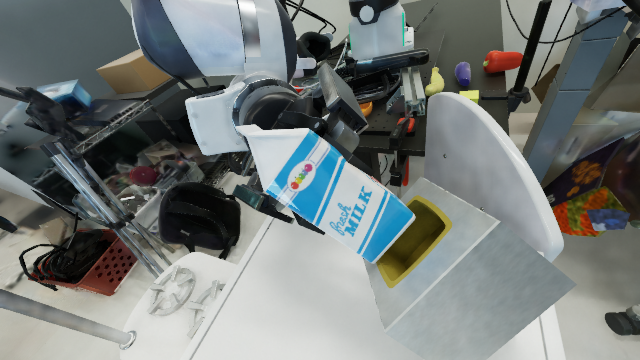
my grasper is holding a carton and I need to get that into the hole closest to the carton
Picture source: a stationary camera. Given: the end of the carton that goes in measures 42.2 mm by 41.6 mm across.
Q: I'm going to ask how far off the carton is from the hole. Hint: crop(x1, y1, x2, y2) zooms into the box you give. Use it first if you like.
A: crop(190, 0, 540, 350)
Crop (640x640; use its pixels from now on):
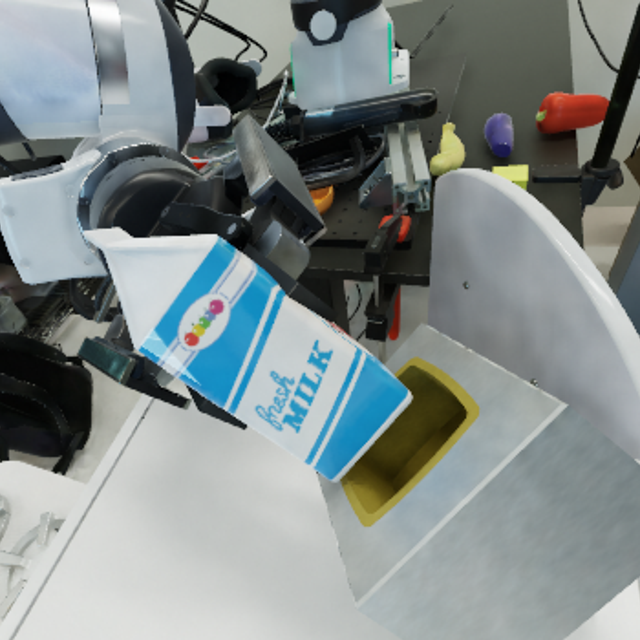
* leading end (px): (357, 415)
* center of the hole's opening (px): (392, 431)
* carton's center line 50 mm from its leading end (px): (245, 334)
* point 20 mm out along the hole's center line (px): (343, 395)
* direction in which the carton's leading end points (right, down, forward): [0.79, 0.58, 0.19]
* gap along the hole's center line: 2 mm
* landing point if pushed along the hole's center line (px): (362, 419)

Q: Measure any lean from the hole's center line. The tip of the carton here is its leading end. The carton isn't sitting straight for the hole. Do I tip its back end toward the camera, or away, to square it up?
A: Away

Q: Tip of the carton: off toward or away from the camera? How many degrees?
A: Away, 3°

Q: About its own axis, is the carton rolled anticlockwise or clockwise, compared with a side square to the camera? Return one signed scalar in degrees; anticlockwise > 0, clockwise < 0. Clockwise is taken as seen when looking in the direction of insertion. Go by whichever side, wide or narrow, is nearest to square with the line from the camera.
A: -10

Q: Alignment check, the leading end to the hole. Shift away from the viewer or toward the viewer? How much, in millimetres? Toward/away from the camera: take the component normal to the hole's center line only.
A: toward, 20 mm

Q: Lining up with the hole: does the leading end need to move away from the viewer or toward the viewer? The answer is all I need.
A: toward

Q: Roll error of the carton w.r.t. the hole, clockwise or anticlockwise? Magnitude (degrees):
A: anticlockwise, 2 deg
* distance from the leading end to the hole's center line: 20 mm
